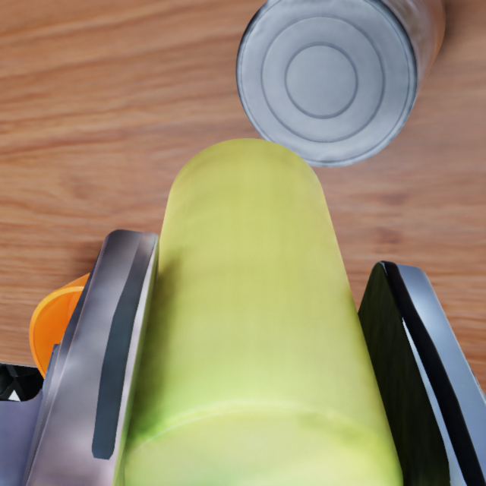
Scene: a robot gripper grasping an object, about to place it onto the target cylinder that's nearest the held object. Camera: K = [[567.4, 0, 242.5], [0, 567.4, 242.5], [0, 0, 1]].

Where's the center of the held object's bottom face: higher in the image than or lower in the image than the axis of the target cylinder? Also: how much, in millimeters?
Lower, 13.1 mm
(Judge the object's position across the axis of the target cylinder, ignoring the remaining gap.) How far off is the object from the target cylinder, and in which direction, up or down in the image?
13.1 mm down
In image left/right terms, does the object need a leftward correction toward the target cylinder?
No
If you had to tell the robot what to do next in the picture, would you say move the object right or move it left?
I'd say move it right.
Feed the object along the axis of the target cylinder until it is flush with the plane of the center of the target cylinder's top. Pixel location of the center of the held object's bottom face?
(308, 134)
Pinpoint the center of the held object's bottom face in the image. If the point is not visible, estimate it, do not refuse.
(246, 210)
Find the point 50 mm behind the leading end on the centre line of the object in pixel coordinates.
(253, 422)
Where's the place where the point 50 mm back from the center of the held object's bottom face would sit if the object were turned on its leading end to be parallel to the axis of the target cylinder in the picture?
(91, 399)
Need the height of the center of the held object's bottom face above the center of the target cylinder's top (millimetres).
40.7 mm
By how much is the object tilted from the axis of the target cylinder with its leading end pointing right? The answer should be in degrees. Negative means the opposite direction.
-23.0
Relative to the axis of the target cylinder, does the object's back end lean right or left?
Right
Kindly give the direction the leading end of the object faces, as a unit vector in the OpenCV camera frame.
[-0.01, -0.54, 0.84]
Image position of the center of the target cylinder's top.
(320, 82)
